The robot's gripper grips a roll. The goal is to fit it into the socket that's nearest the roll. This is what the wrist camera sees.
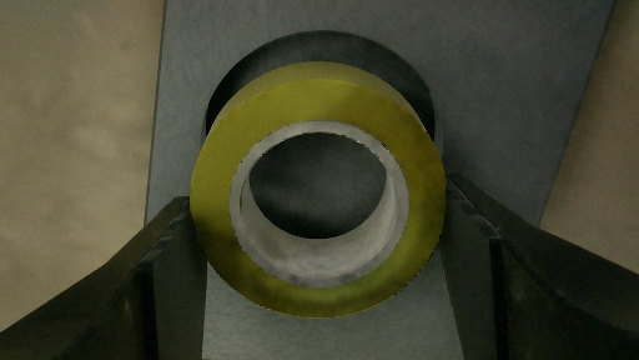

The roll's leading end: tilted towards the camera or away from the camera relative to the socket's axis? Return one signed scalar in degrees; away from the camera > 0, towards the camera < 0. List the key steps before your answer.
Leading end at (317,176)
10 mm back along its center line: (318,193)
If it were straight, that would be at (318,197)
The difference has a component of 3.3 px towards the camera
At about 4.57 px/mm, that's 3.3 / 4.57 = 0.7 mm
Its back end leans asin(0.7 / 10) = 4° that way, so its leading end points away from the camera
Answer: +4

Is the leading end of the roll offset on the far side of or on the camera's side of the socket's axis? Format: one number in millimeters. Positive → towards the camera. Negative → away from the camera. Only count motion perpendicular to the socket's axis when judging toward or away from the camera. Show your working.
Leading end at (317,176), socket at (322,151)
Gap along the axis ≈ 8.2 mm
Pushed straight in, it lands at (316,161)
Its miss has a component of 9.5 px away from the camera
Scale that way ≈ 4.21 px/mm
Offset = 9.5 / 4.21 = 2.3 mm
Answer: -2.3
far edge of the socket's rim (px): (328,256)
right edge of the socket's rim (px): (443,143)
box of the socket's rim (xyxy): [200, 31, 443, 255]
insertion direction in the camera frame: [-0.02, -0.41, 0.91]
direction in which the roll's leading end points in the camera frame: [-0.02, -0.34, 0.94]
